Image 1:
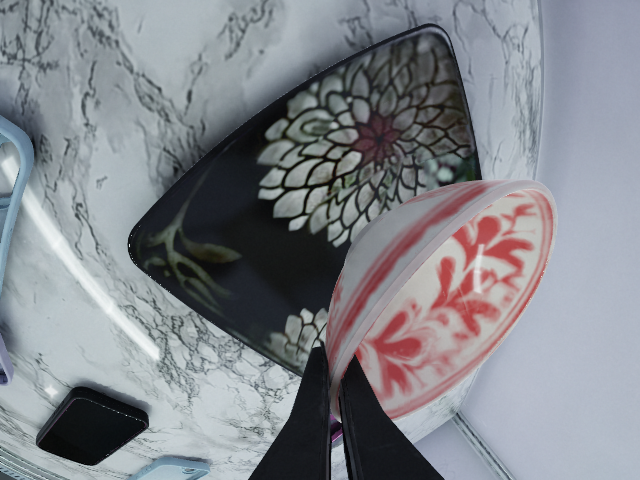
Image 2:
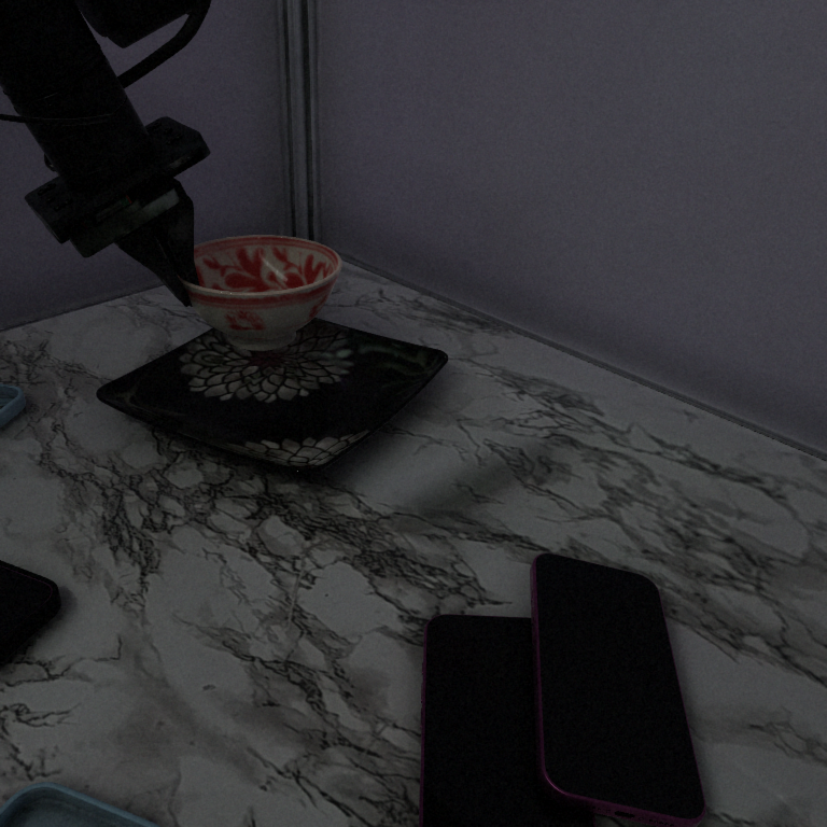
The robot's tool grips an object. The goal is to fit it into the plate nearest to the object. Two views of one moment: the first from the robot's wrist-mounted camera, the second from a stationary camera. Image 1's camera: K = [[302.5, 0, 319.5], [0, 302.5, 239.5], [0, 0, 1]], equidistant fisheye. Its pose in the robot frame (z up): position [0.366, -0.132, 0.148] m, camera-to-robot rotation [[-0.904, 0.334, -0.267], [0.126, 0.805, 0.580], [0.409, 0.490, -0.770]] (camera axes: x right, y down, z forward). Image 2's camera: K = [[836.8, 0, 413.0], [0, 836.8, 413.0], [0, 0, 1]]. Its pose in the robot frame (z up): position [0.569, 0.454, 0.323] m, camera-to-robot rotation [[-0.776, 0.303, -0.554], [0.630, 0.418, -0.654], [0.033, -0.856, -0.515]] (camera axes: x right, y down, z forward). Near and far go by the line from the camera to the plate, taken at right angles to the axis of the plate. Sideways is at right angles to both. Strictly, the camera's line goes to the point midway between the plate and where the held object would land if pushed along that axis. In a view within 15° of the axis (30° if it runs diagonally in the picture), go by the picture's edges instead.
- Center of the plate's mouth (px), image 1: (368, 242)
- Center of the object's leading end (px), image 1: (387, 254)
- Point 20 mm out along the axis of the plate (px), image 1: (387, 260)
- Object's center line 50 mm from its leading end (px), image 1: (458, 319)
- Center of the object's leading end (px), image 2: (262, 336)
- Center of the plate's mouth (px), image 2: (281, 376)
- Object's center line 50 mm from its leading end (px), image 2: (257, 271)
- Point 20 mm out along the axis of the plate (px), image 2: (280, 352)
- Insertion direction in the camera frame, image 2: [-0.03, 0.86, 0.52]
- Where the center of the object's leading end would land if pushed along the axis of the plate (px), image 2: (264, 371)
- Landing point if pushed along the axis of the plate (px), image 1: (357, 226)
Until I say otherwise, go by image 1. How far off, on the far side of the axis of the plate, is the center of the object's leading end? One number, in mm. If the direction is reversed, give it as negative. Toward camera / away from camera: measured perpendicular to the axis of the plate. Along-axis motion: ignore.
-15.1
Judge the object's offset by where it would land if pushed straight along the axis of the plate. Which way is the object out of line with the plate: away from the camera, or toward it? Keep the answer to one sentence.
It is out of line toward the camera.
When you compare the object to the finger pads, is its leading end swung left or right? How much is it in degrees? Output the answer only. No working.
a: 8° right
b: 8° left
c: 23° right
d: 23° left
d
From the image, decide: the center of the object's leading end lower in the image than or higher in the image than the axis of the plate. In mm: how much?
Higher, 2.3 mm
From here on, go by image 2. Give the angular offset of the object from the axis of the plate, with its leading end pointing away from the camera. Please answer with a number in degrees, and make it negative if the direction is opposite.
-1
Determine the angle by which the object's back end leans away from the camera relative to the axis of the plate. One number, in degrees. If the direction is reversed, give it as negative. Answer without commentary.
+1
